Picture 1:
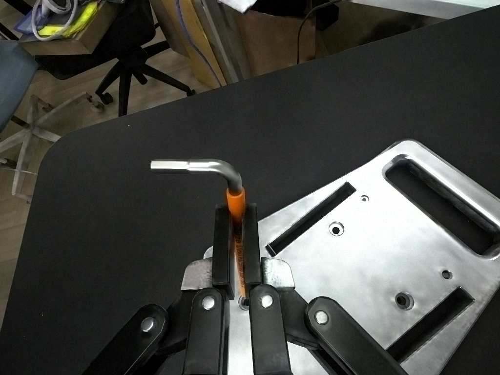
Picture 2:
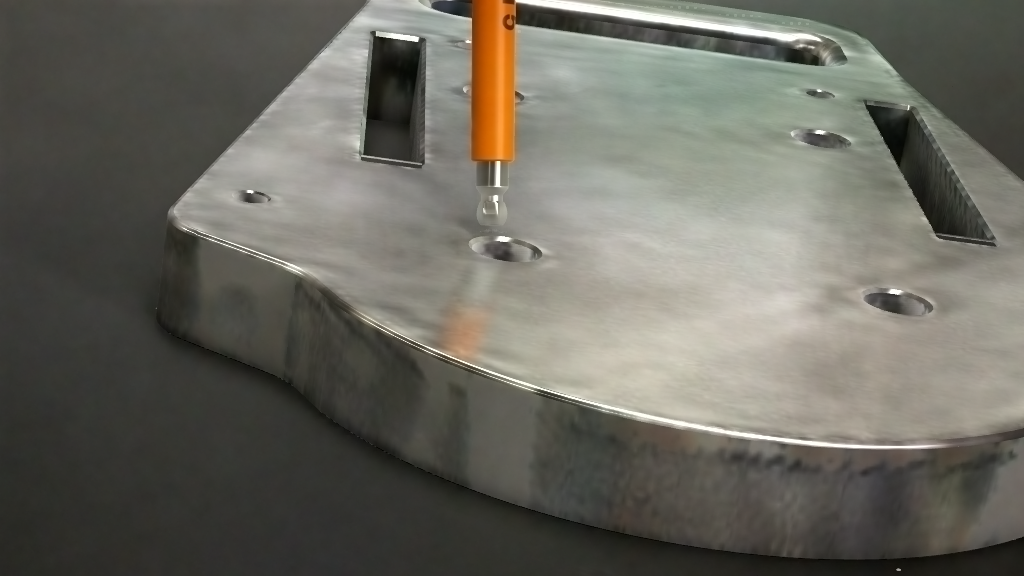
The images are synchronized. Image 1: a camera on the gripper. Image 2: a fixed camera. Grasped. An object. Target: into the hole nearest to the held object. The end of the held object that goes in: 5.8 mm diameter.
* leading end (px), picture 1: x=246, y=296
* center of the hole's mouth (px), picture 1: x=245, y=302
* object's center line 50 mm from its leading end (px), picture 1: x=243, y=273
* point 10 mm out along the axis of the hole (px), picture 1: x=242, y=302
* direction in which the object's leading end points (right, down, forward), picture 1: [0.02, 0.64, 0.77]
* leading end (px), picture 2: x=491, y=225
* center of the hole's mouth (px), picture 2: x=505, y=248
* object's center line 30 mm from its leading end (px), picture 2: x=493, y=55
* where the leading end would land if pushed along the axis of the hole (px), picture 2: x=489, y=240
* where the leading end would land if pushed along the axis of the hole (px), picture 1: x=246, y=296

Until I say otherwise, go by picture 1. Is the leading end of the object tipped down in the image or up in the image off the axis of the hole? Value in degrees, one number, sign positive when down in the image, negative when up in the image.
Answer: 17

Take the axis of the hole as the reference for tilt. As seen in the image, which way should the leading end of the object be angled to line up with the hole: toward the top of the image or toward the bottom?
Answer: top

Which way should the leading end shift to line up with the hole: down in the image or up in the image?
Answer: down

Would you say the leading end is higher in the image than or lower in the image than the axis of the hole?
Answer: higher

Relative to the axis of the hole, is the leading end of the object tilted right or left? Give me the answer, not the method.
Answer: left

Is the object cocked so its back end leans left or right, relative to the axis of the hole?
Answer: right
